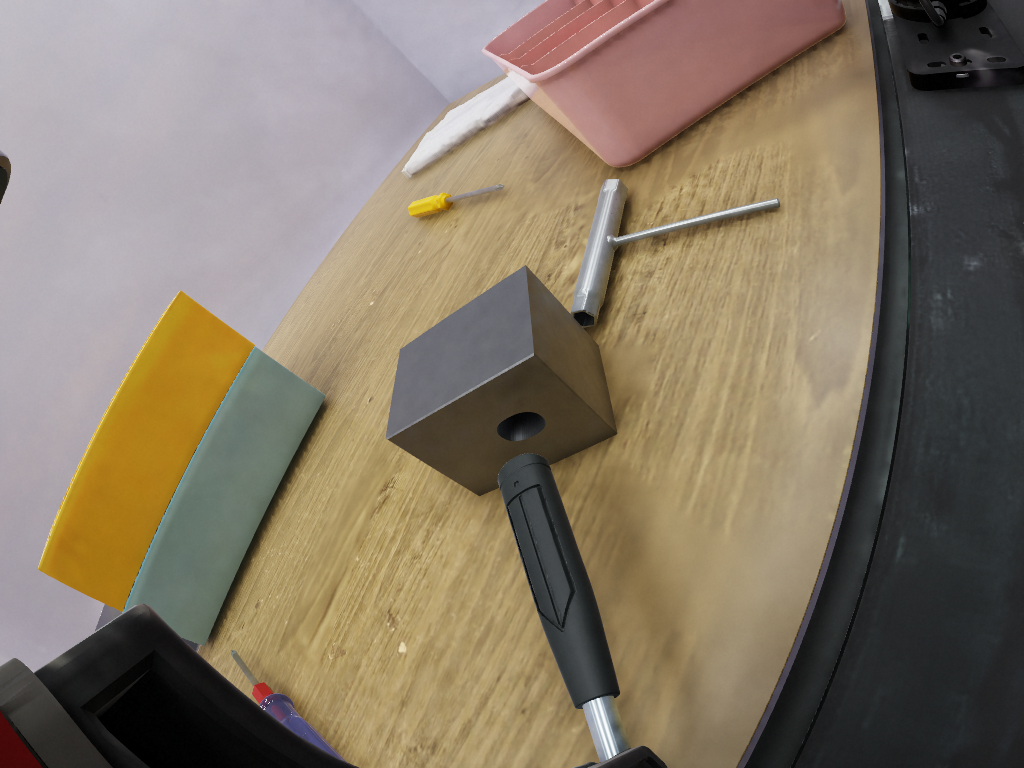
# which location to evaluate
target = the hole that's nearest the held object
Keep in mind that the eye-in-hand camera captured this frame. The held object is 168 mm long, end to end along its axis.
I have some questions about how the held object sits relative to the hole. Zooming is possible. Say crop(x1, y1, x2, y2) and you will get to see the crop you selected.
crop(310, 300, 690, 680)
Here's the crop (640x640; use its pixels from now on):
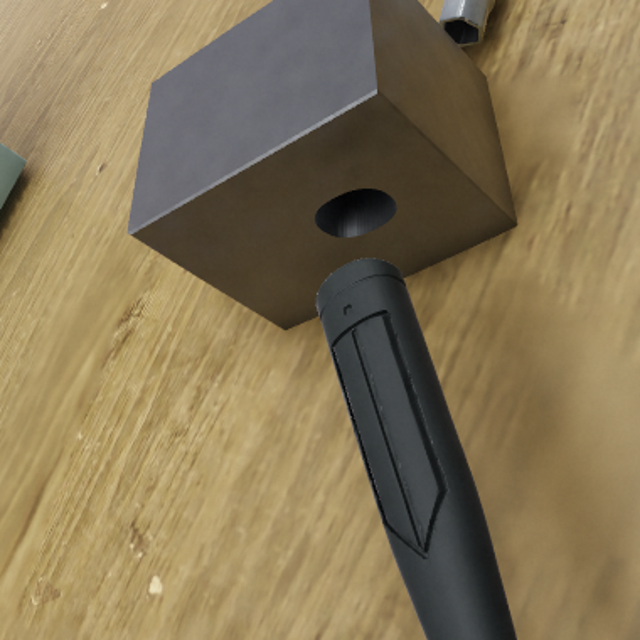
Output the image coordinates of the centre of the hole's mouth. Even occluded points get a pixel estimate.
(355,213)
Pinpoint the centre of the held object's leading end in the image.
(356,281)
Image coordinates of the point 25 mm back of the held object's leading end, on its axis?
(388,381)
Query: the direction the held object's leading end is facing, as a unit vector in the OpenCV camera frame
[-0.22, -0.63, 0.74]
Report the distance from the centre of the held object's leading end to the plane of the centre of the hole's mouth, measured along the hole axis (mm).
22.9
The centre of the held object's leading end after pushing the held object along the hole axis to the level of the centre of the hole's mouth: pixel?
(352,194)
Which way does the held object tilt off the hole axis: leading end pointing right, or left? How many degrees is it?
11° left
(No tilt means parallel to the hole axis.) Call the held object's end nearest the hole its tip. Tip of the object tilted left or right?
Left
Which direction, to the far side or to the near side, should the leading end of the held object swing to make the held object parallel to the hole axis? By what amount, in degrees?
6° to the near side
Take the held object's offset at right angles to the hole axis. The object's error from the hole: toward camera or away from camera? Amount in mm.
Toward camera, 6.8 mm.
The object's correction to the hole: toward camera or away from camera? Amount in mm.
Away from camera, 6.8 mm.
